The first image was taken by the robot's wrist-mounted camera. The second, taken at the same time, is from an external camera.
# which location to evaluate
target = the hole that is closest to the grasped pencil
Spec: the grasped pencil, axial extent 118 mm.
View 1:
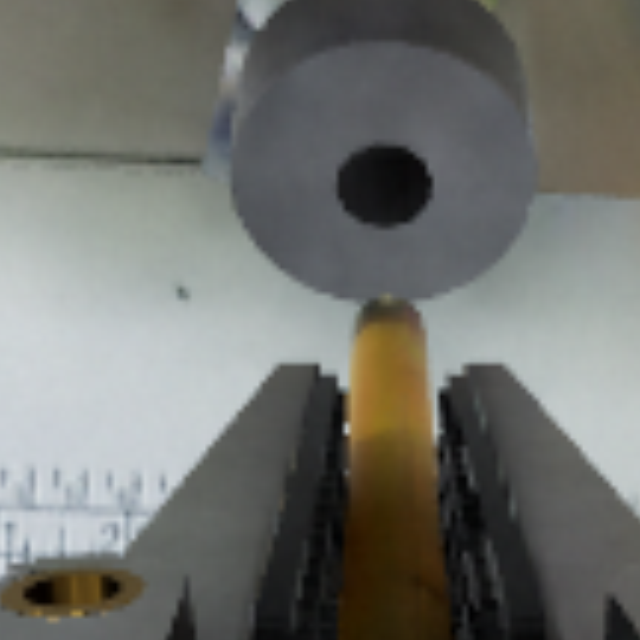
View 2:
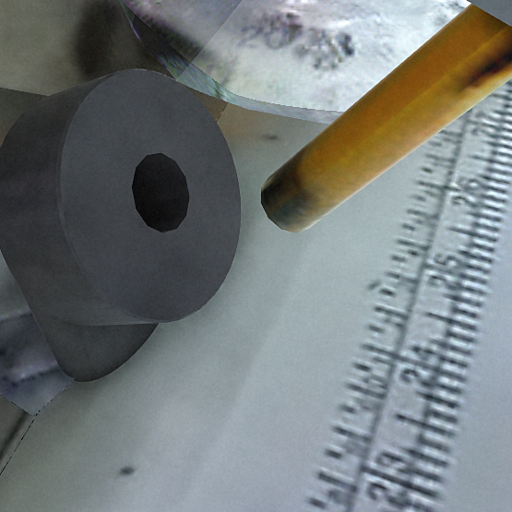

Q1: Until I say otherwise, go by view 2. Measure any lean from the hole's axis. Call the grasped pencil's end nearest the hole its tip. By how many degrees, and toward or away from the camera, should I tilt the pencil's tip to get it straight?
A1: 18.1 degrees, toward the camera.
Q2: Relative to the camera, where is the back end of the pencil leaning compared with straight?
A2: Toward the camera
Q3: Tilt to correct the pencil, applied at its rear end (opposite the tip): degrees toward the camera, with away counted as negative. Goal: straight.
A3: -18.1°
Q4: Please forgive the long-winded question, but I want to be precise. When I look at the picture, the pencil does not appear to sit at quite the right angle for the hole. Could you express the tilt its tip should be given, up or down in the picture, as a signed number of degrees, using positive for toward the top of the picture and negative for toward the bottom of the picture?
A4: +19.0°
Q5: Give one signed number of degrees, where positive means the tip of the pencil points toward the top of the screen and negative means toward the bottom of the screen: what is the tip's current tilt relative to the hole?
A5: -19.0
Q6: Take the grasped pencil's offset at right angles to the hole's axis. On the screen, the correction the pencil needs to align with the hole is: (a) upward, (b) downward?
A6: (a) upward
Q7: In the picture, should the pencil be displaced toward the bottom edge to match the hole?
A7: No
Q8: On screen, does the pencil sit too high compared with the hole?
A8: No
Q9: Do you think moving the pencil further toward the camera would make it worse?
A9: No
